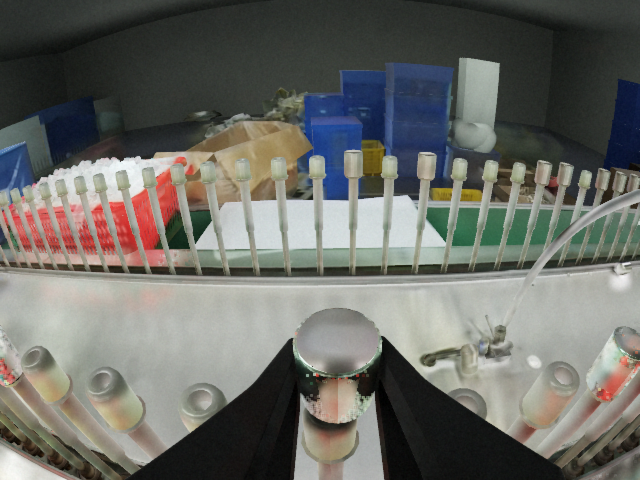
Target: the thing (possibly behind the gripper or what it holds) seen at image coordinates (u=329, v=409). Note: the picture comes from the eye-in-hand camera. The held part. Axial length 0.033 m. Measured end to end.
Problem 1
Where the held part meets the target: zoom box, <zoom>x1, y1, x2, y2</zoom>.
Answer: <zoom>250, 270, 430, 450</zoom>
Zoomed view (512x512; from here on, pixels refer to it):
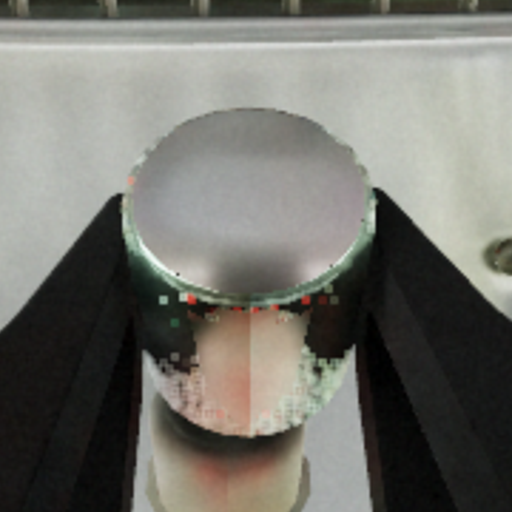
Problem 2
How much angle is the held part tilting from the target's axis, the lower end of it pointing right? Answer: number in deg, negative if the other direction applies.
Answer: 0.6
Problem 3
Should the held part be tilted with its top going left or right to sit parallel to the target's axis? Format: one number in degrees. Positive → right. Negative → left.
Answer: 0.6
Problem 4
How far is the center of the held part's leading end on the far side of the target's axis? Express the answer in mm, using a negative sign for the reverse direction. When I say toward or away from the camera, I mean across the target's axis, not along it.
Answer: 5
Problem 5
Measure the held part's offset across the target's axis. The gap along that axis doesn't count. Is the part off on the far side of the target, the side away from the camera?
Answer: Yes
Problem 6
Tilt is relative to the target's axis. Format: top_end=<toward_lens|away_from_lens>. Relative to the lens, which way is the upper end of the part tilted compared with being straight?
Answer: top_end=toward_lens
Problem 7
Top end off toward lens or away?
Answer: toward
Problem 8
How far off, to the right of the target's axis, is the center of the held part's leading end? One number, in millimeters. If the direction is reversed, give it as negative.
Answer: 3
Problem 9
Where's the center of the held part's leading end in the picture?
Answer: [248, 345]
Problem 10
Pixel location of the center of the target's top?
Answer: [227, 395]
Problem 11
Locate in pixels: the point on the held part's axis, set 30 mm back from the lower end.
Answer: [248, 207]
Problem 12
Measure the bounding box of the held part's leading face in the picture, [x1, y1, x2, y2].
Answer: [146, 262, 349, 436]
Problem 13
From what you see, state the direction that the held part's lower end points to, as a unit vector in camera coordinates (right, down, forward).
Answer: [0.04, 0.81, 0.58]
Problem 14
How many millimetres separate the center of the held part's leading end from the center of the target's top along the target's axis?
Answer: 5 mm
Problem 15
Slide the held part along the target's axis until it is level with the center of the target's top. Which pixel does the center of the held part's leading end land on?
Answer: [247, 365]
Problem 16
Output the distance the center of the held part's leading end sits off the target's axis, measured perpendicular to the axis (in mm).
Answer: 5 mm
